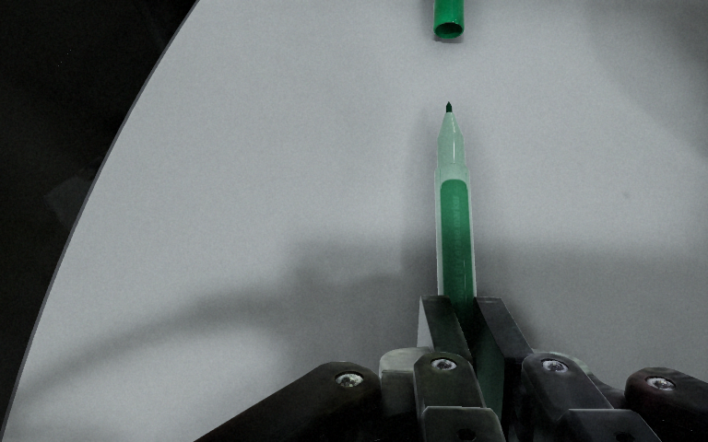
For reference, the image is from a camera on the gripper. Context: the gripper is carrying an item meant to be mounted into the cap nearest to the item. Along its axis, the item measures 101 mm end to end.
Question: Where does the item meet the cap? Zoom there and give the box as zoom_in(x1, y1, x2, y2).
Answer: zoom_in(340, 0, 590, 250)
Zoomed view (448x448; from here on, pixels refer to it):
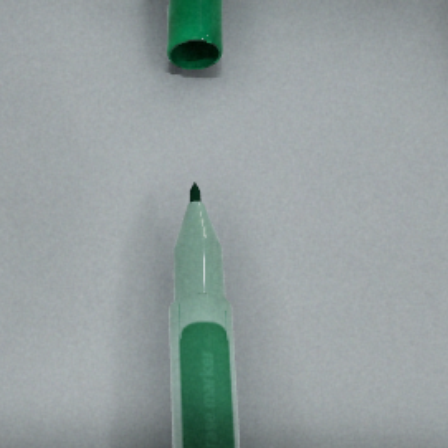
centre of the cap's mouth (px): [194, 54]
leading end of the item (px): [194, 181]
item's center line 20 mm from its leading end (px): [199, 282]
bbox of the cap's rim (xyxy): [170, 40, 218, 68]
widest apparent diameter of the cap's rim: 48 px
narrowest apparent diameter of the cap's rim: 27 px
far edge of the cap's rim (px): [194, 68]
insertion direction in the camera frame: [0.04, -0.96, 0.29]
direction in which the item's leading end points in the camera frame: [0.02, -0.91, 0.41]
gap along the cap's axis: 30 mm
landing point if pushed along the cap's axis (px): [194, 32]
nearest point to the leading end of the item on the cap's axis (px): [194, 199]

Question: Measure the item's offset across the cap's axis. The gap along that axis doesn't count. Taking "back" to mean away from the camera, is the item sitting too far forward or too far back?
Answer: too far forward

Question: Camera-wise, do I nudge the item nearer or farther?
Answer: farther

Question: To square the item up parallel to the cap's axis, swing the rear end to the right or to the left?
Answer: left

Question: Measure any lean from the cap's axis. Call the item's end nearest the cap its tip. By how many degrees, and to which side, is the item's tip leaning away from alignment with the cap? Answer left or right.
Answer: 2 degrees, left

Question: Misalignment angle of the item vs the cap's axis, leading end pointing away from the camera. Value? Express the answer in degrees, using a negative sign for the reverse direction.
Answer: +7
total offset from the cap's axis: 7 mm
